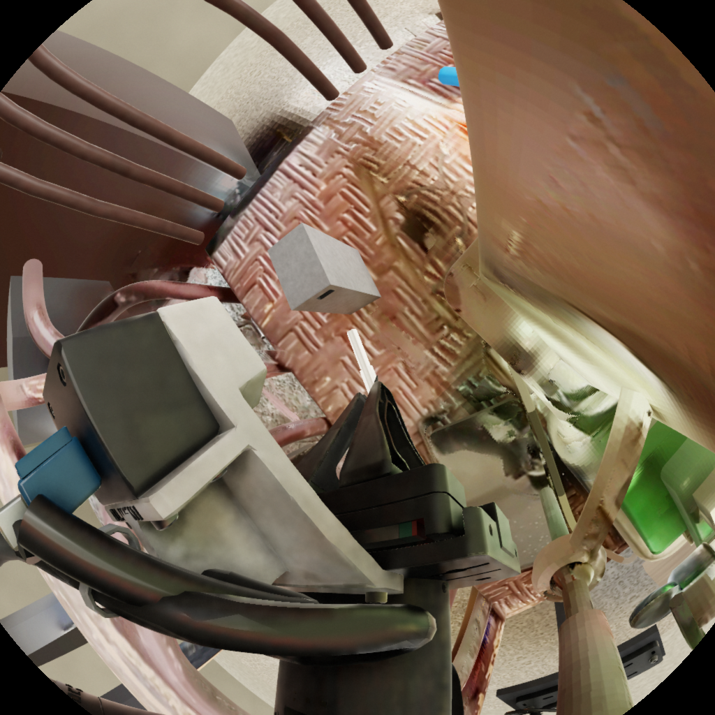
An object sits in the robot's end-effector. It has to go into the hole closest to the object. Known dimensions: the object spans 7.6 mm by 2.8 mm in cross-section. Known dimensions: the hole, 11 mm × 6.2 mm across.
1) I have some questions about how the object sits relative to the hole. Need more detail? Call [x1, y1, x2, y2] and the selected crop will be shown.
[270, 260, 400, 390]
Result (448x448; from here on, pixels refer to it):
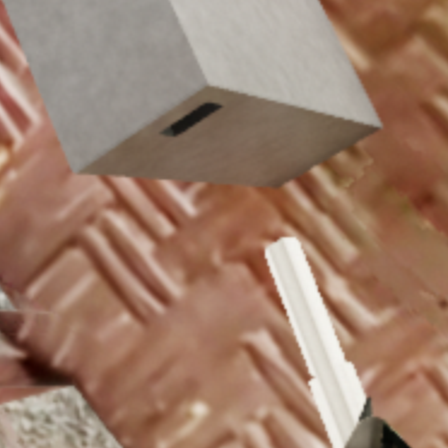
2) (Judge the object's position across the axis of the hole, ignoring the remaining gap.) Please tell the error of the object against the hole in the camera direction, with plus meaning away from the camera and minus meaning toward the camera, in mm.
+4.1 mm
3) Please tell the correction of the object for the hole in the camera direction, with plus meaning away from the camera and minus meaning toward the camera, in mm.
-4.1 mm
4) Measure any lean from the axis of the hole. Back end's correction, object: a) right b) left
a
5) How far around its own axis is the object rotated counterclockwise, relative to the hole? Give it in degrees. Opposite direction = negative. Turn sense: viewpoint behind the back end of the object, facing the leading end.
9
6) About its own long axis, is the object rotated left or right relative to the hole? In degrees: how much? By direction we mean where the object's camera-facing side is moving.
Left, 9°
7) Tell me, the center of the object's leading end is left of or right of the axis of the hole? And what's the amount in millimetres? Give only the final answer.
Right, 5.0 mm
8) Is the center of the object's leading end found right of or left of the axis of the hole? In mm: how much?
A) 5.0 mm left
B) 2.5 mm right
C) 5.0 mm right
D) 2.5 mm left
C
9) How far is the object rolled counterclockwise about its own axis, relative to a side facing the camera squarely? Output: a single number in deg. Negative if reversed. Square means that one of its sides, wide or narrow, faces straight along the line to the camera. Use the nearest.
33
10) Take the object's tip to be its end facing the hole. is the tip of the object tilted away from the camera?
yes
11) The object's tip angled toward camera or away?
away
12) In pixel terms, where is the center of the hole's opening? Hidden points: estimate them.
(190, 119)
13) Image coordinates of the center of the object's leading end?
(279, 242)
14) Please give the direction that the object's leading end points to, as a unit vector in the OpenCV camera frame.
[-0.35, -0.91, 0.23]
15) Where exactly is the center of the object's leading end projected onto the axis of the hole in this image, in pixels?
(250, 251)
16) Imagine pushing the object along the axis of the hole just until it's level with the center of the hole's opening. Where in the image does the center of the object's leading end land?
(220, 114)
